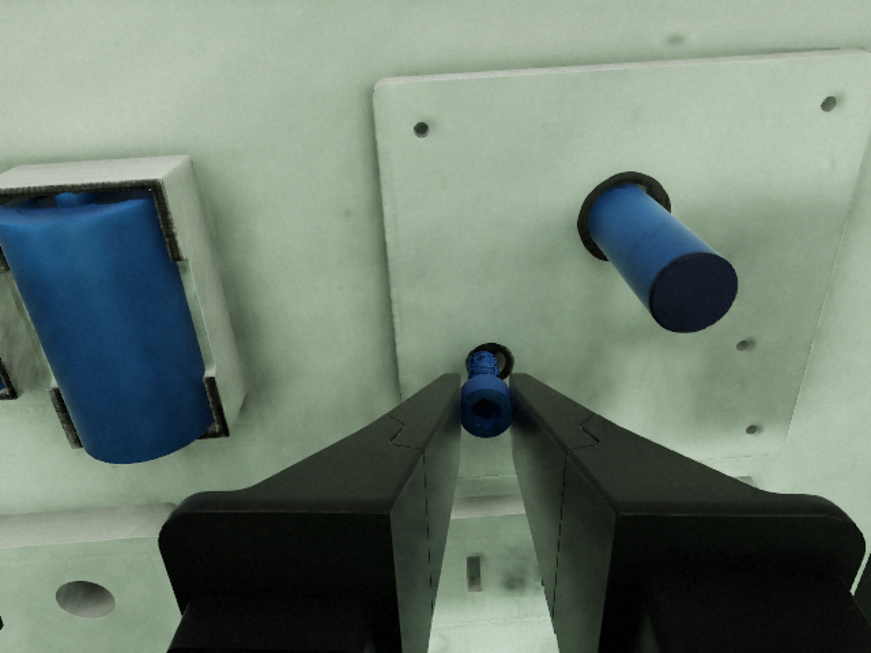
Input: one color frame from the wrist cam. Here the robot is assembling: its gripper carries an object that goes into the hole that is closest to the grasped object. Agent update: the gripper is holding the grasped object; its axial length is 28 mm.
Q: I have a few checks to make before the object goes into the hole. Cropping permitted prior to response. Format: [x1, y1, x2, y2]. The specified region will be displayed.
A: [420, 340, 560, 480]
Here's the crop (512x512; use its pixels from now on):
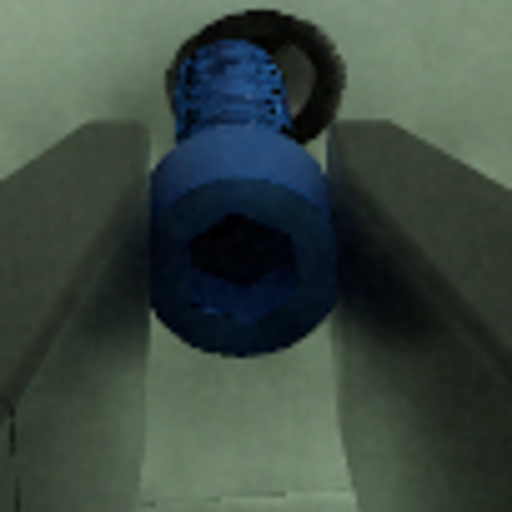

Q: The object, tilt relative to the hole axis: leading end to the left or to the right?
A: Right

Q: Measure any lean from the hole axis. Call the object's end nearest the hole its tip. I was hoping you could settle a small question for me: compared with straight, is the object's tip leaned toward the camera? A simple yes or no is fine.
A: No

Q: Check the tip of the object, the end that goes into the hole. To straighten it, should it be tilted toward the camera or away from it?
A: Toward the camera
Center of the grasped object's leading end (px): [230, 91]
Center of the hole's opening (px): [255, 86]
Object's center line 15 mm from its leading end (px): [236, 180]
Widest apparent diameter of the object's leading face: 112 px
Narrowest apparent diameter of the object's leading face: 102 px
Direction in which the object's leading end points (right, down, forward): [0.05, -0.33, 0.94]
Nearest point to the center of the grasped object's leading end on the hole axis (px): [257, 98]
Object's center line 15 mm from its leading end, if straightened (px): [257, 212]
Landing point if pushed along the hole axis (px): [227, 80]
